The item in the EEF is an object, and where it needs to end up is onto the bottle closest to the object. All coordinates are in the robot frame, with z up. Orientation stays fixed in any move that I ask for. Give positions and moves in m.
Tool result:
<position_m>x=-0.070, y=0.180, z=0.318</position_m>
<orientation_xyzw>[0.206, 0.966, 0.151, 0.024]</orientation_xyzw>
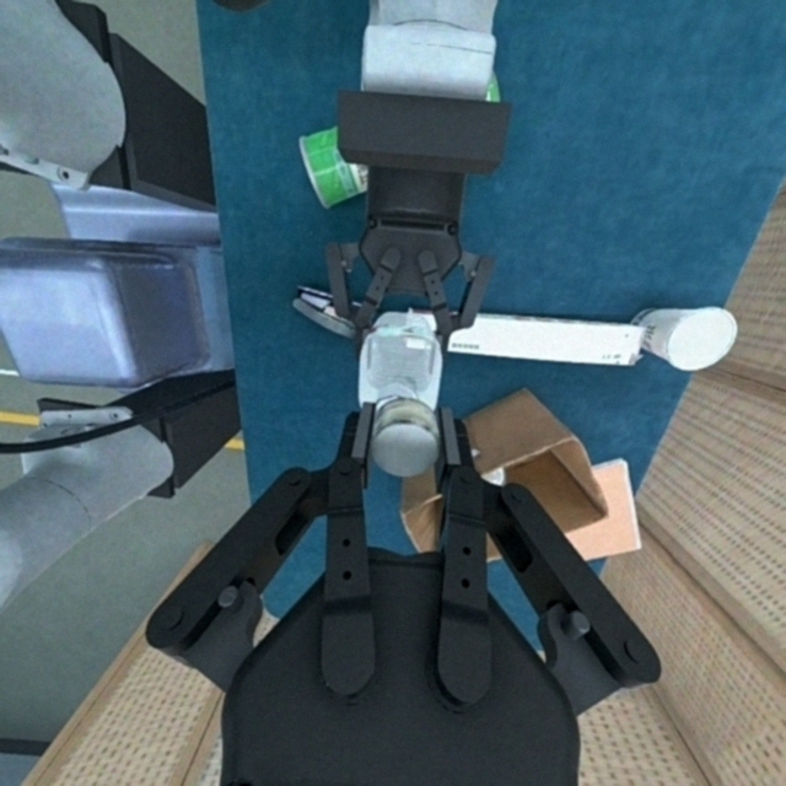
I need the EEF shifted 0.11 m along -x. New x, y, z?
x=-0.180, y=0.180, z=0.318
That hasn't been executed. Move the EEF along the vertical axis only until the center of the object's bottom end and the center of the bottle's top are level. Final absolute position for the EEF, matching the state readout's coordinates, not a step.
x=-0.070, y=0.180, z=0.308
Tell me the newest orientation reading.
[0.206, 0.966, 0.151, 0.024]
